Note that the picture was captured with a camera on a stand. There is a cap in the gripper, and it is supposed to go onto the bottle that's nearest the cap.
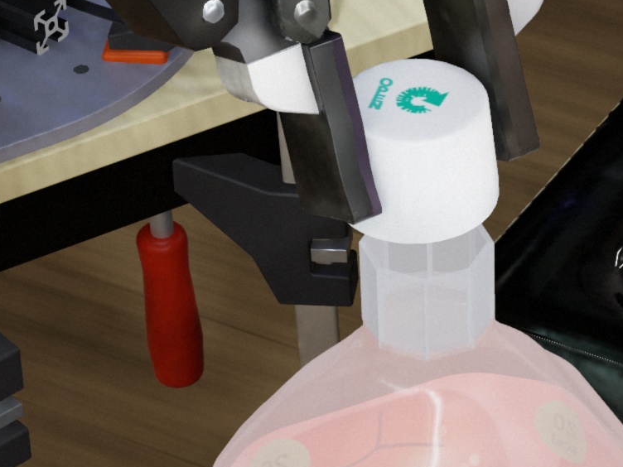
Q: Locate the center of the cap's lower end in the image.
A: (416, 194)

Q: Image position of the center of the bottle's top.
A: (426, 242)

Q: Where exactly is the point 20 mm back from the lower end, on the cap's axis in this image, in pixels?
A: (413, 112)

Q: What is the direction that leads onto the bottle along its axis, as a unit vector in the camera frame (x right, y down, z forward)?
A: [0.06, 0.80, 0.60]

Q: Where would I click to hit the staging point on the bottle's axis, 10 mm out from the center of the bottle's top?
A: (425, 202)

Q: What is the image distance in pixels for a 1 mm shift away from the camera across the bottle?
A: 2.9

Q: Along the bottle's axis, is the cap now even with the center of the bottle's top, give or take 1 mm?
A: No

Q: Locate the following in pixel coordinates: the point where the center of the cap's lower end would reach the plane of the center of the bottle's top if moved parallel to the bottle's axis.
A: (418, 263)

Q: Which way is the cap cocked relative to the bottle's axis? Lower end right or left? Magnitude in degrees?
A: 0°

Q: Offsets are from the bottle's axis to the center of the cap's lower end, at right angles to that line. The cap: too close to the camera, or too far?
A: Too close

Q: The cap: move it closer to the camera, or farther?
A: Farther

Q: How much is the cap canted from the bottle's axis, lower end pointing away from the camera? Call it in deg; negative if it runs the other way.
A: +1

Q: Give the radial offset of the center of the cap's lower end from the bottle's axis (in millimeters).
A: 7 mm
